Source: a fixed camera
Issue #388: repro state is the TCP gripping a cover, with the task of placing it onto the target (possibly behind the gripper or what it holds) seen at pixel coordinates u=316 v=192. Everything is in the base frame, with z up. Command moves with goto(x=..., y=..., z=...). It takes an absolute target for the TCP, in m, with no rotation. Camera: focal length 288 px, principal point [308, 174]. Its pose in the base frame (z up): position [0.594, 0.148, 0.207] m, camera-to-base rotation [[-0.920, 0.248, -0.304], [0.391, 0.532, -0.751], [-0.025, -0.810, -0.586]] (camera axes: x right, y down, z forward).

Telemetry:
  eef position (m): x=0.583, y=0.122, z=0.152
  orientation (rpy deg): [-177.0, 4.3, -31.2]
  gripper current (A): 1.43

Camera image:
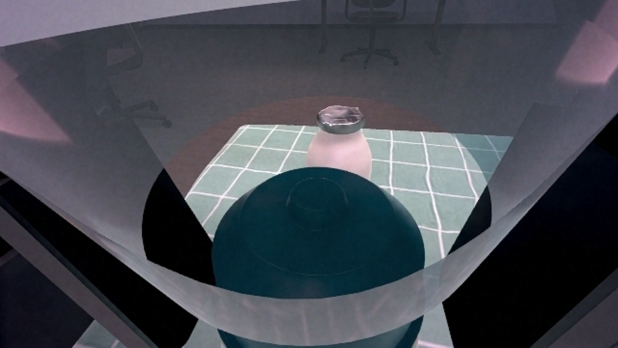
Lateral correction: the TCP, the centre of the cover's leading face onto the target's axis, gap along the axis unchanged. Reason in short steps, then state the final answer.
Now at x=0.583, y=0.122, z=0.152
Move by x=-0.003, y=-0.006, z=0.000
x: 0.583 - 0.003 = 0.580
y: 0.122 - 0.006 = 0.116
z: 0.152 + 0.000 = 0.152
Final answer: goto(x=0.580, y=0.116, z=0.152)
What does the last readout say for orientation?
[-177.0, 4.3, -31.2]
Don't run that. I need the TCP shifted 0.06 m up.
goto(x=0.583, y=0.122, z=0.212)
